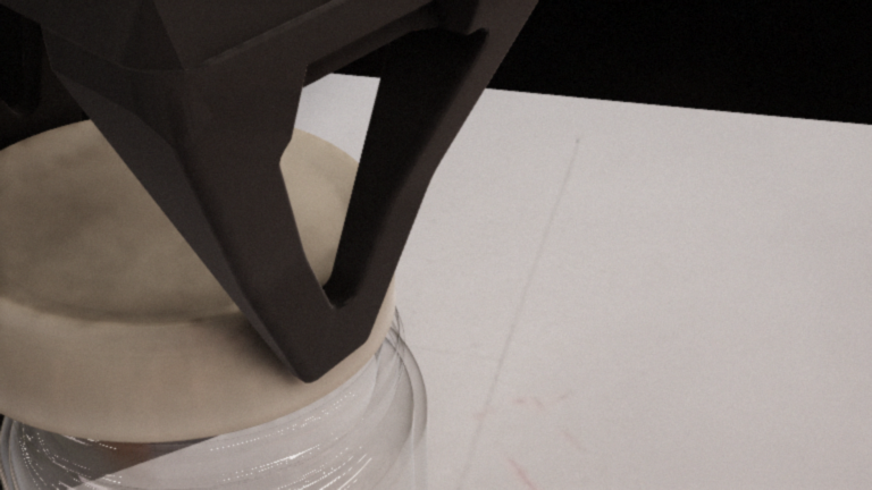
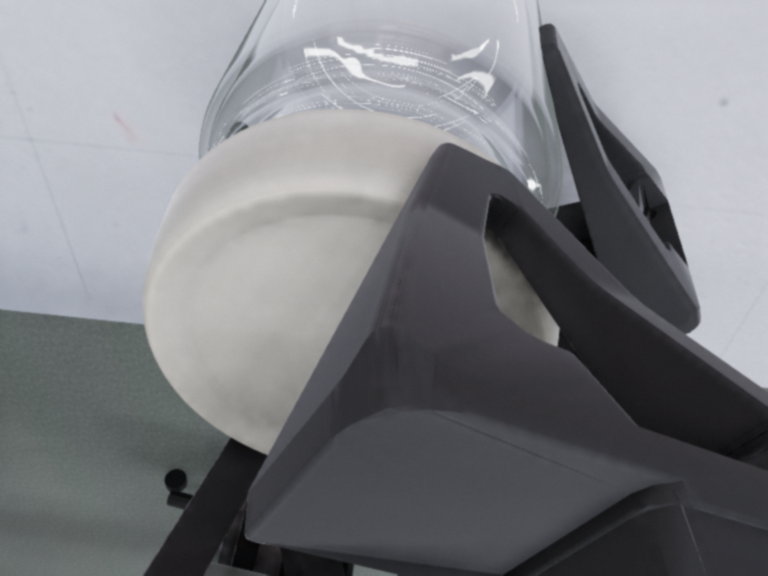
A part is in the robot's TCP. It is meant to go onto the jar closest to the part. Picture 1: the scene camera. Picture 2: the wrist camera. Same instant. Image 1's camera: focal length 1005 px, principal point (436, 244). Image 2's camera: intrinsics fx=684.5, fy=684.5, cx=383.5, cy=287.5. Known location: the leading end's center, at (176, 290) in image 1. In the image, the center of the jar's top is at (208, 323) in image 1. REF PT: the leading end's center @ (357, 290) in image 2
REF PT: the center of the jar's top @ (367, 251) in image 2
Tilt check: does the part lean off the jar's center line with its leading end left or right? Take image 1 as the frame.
Left

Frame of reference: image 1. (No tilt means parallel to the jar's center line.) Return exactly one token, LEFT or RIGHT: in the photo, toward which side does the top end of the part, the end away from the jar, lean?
RIGHT

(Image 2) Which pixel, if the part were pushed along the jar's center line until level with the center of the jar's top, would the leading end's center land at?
(360, 272)

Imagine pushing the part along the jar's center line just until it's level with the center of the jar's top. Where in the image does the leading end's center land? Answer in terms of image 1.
(180, 314)

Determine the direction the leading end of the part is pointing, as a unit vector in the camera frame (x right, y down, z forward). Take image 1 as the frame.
[-0.08, 0.84, 0.53]

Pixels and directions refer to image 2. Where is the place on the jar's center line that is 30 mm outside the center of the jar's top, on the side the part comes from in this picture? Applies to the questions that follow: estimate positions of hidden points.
(348, 361)

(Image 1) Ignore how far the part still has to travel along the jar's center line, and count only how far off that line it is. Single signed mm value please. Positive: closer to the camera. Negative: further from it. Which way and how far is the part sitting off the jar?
-5

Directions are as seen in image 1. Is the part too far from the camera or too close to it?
Too far from the camera, by 5 mm.

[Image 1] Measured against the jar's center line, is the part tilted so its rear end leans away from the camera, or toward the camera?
Toward

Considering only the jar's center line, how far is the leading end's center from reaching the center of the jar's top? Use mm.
6 mm

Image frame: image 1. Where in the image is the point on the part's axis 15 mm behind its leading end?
(171, 223)

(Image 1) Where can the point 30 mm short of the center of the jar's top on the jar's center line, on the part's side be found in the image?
(188, 183)

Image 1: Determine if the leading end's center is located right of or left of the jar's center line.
Left

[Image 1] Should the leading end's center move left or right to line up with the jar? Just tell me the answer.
Right

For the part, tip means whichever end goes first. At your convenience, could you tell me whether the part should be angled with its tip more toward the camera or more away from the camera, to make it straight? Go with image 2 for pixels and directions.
Toward

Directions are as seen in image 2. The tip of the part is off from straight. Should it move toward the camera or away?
toward
